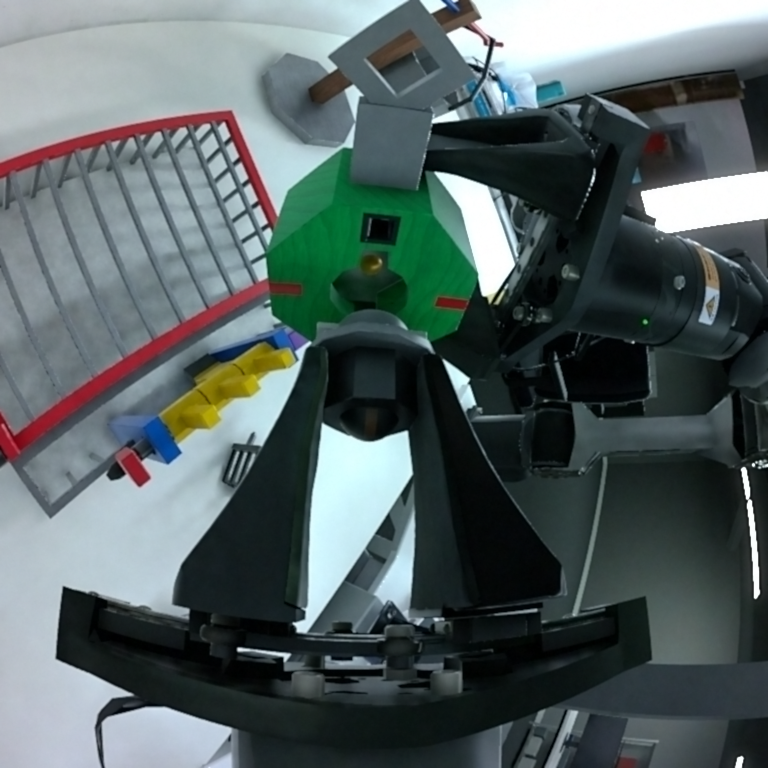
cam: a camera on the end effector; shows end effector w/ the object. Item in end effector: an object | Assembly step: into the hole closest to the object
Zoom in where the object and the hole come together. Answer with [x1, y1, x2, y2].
[170, 120, 510, 460]
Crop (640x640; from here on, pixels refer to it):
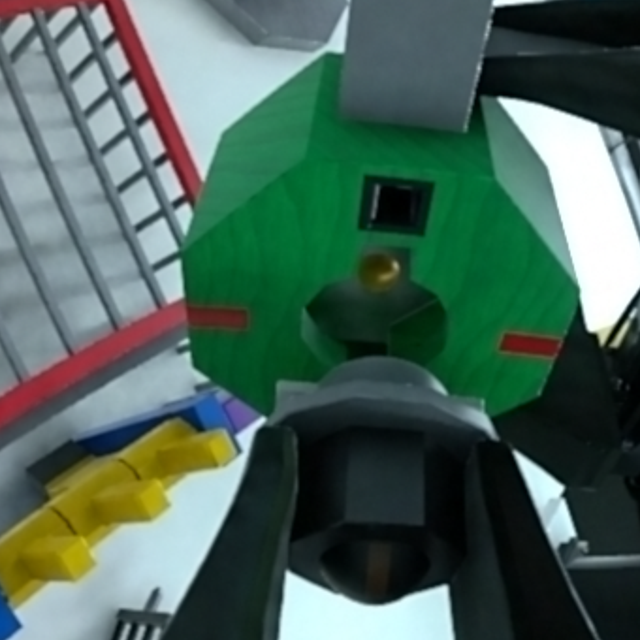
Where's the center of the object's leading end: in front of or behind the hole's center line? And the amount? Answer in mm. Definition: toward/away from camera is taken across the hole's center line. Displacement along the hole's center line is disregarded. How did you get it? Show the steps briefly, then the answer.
Leading end at (379, 396), hole at (376, 328)
Gap along the axis ≈ 8.6 mm
Pushed straight in, it lands at (380, 359)
Its miss has a component of 31.5 px away from the viewer
Scale that way ≈ 3.94 px/mm
Offset = 31.5 / 3.94 = 8.0 mm
Final answer: Behind, 8.0 mm
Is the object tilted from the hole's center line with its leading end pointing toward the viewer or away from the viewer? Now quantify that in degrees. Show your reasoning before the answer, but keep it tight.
Leading end at (379, 396)
30 mm back along its center line: (374, 553)
If it were straight, that would be at (377, 549)
The difference has a component of 3.4 px away from the viewer
At about 3.13 px/mm, that's 3.4 / 3.13 = 1.1 mm
Its rear end leans asin(1.1 / 30) = 2° that way, so its leading end points toward the viewer
Final answer: Toward, 2 degrees
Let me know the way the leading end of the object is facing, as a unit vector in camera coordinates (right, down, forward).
[0.01, -0.86, 0.50]
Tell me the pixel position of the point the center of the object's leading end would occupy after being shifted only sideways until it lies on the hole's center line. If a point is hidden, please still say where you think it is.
(375, 364)
